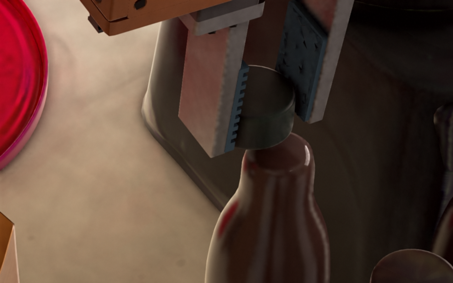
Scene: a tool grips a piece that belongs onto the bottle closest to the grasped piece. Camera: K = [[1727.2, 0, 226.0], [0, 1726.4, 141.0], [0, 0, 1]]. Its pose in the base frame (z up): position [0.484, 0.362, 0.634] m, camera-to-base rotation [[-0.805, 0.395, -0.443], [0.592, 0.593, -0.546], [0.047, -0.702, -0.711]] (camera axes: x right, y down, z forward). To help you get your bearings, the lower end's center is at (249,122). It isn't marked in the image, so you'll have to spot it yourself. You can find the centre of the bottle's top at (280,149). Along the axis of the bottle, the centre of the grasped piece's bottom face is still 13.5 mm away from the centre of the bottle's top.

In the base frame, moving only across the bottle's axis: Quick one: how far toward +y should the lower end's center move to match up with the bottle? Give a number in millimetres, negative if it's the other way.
7.1
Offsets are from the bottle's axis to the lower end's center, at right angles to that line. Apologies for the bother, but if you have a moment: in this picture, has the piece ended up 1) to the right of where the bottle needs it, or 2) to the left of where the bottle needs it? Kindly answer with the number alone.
2
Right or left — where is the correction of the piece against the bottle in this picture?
Right
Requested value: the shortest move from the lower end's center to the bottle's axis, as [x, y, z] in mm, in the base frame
[-9.7, 7.1, 0.0]
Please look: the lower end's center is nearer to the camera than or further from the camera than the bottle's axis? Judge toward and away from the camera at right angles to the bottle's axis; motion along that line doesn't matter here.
Nearer
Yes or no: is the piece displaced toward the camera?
Yes
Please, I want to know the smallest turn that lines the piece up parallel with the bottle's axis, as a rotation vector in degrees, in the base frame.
[-4, 3, 0]
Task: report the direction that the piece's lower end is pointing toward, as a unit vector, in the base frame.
[0.05, 0.07, -1.00]
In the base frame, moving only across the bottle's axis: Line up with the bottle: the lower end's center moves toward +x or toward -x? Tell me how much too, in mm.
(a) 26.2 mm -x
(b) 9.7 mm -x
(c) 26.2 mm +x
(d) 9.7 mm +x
b
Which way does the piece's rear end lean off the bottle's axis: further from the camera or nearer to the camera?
Further
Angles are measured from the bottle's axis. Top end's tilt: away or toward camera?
away
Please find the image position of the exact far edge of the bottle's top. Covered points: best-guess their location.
(281,129)
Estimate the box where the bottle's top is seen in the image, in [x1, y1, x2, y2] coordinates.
[251, 129, 308, 170]
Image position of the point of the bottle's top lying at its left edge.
(251,147)
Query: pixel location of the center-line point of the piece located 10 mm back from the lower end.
(251,101)
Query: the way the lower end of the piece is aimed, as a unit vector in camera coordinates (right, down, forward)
[-0.05, 0.76, 0.65]
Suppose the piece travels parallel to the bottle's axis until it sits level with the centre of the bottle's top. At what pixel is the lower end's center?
(247,148)
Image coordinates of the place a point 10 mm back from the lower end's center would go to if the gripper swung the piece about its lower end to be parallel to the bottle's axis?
(251,103)
